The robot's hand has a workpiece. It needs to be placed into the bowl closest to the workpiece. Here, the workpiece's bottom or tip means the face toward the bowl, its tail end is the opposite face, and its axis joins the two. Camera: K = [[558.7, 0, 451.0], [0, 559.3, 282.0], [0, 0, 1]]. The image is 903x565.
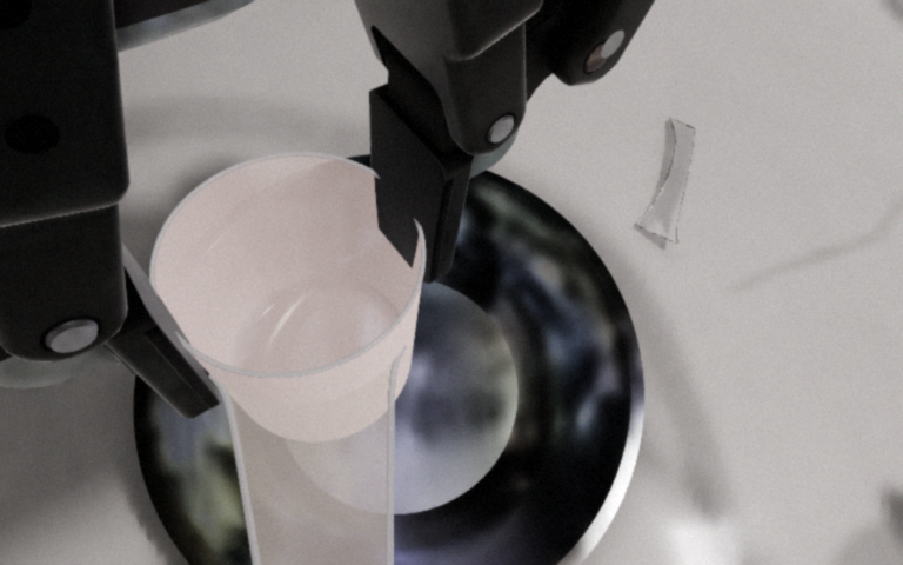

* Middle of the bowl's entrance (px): (398, 358)
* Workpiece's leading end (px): (323, 357)
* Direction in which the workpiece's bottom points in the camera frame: [-0.08, 0.51, 0.86]
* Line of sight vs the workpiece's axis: 24°
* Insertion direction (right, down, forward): [-0.07, 0.41, 0.91]
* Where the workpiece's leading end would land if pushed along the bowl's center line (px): (326, 362)
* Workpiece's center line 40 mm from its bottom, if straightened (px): (294, 296)
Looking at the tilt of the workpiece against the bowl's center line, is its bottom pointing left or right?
Left
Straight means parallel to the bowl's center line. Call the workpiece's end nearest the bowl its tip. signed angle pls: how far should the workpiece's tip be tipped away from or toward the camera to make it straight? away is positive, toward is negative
+6°
